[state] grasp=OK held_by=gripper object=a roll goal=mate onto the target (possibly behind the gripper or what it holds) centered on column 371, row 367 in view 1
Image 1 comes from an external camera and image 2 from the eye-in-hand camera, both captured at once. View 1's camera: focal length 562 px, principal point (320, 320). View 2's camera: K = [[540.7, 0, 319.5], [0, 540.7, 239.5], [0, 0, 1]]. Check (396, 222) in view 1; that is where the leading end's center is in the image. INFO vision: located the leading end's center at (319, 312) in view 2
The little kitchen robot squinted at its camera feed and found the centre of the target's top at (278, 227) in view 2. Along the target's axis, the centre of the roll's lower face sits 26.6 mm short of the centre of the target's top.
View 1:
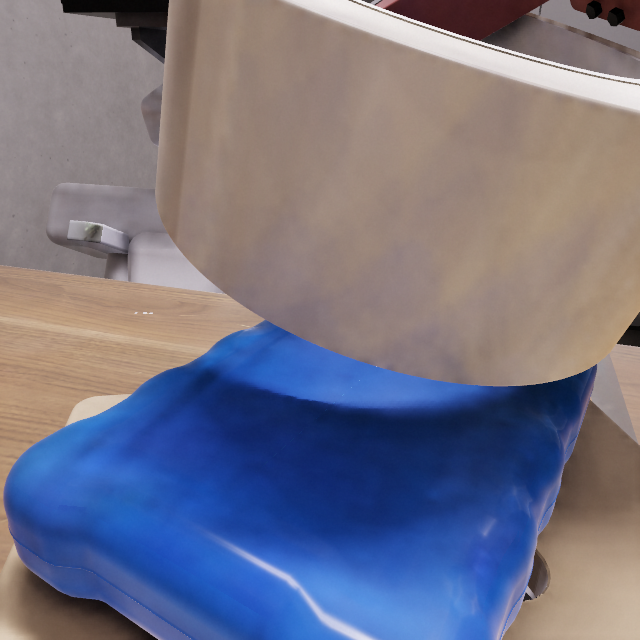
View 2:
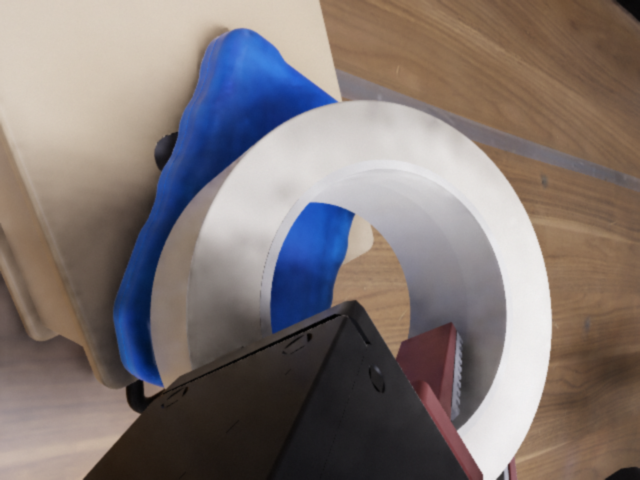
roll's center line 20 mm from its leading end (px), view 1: (423, 147)
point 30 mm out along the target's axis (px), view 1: (379, 241)
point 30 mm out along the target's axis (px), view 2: (330, 229)
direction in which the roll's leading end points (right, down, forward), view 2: [-0.45, 0.13, 0.89]
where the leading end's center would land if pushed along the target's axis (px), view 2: (273, 303)
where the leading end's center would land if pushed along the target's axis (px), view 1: (389, 317)

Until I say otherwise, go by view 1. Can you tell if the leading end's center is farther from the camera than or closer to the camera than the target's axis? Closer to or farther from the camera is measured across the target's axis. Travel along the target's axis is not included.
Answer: farther

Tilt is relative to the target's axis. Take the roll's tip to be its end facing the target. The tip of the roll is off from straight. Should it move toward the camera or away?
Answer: toward

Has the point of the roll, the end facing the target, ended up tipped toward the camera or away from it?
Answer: Away from it

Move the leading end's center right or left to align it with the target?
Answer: left

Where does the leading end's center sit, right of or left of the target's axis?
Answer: right

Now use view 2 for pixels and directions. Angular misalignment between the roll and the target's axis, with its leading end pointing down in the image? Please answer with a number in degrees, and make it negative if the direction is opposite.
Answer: 7.3

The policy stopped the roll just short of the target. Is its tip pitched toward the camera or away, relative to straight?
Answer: Its tip is pitched away from the camera.
